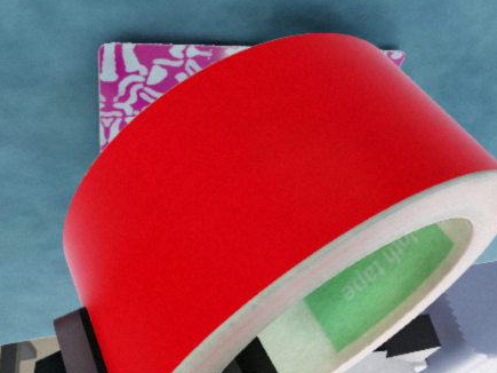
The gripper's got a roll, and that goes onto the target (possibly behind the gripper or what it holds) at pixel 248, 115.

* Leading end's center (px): (251, 183)
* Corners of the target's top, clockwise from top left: (97, 45), (408, 51), (344, 161), (101, 174)
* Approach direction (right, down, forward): [-0.22, -0.77, 0.60]
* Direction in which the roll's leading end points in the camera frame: [-0.50, -0.65, 0.56]
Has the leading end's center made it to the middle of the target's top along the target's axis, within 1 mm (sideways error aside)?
No
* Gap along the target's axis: 25.4 mm
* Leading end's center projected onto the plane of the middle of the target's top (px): (235, 112)
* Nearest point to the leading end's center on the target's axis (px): (264, 185)
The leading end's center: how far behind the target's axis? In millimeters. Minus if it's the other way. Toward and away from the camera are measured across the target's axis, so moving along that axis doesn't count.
-2.8
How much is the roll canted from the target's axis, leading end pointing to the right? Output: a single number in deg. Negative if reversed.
-18
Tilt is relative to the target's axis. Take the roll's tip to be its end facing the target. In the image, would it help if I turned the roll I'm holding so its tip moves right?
Yes
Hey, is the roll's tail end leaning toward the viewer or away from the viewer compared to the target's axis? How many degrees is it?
Toward, 1°
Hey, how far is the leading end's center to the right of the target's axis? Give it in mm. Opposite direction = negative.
-3.5
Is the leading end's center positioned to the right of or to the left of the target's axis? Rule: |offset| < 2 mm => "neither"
Left
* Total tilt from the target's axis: 18°
